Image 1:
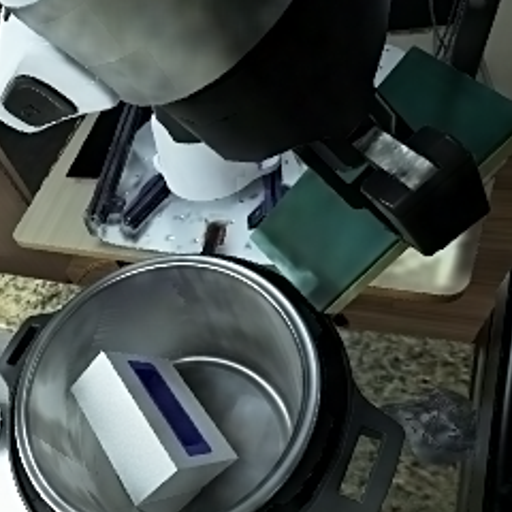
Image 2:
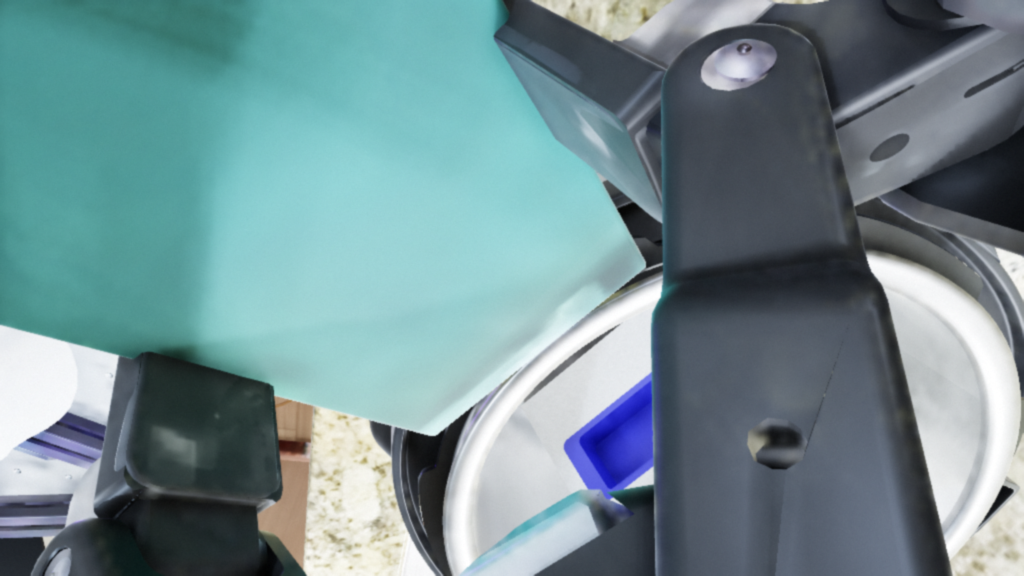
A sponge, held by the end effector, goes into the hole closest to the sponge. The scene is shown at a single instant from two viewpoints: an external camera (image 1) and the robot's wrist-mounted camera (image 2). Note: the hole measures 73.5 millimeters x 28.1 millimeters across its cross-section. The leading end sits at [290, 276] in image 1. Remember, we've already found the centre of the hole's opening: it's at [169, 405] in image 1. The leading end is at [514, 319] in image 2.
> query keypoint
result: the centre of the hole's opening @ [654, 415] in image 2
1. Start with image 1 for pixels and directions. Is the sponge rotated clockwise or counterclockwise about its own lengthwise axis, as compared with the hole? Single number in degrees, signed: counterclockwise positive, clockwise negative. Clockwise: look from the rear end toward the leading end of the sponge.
-1
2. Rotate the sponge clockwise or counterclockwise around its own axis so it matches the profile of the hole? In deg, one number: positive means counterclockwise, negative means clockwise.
1
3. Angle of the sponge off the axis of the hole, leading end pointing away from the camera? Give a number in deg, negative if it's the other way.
5
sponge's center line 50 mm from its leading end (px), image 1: [352, 211]
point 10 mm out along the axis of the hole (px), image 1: [177, 396]
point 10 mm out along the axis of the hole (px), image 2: [648, 410]
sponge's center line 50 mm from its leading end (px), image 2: [403, 233]
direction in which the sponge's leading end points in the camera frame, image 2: [0.43, 0.38, 0.82]
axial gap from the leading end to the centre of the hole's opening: 127 mm
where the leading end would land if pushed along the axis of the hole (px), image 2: [646, 423]
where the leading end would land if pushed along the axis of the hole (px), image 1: [165, 400]
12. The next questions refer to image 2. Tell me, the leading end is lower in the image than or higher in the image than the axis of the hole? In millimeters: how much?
lower, 3 mm
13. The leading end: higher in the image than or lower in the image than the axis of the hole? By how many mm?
lower, 3 mm
